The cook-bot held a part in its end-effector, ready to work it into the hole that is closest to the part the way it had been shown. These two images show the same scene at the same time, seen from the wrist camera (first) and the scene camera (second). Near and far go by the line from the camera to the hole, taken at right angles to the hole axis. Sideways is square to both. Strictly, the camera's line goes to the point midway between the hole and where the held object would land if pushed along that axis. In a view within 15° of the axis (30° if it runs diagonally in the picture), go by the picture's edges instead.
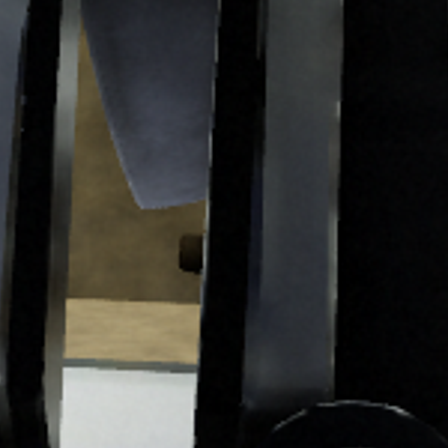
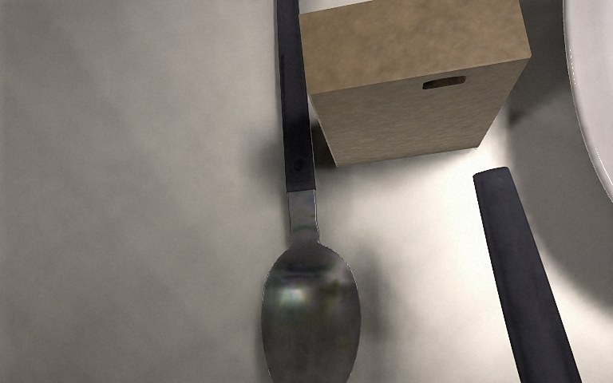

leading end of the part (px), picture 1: (175, 191)
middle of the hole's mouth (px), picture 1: (225, 256)
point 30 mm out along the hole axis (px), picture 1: (236, 168)
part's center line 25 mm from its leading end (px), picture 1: (172, 147)
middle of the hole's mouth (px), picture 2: (444, 82)
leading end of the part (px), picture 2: (489, 169)
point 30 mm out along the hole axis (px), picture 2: (463, 185)
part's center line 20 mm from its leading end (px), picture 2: (510, 243)
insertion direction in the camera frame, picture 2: [-0.10, -0.97, 0.24]
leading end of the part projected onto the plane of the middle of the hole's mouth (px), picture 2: (470, 74)
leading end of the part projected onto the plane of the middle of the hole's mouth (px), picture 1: (171, 269)
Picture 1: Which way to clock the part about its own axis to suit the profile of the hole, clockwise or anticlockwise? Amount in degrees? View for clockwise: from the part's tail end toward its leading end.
12 deg clockwise
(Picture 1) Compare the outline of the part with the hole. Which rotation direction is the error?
Counterclockwise
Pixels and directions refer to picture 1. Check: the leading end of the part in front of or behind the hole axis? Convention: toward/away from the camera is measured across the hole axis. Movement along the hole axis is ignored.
in front
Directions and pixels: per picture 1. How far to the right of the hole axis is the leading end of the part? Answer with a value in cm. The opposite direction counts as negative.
-0.67
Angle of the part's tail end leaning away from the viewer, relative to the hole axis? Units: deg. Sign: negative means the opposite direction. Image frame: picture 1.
-11
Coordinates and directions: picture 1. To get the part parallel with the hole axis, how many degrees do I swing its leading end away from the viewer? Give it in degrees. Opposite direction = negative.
-11
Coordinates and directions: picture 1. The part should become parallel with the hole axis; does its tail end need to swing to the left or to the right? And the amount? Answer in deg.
1 deg right
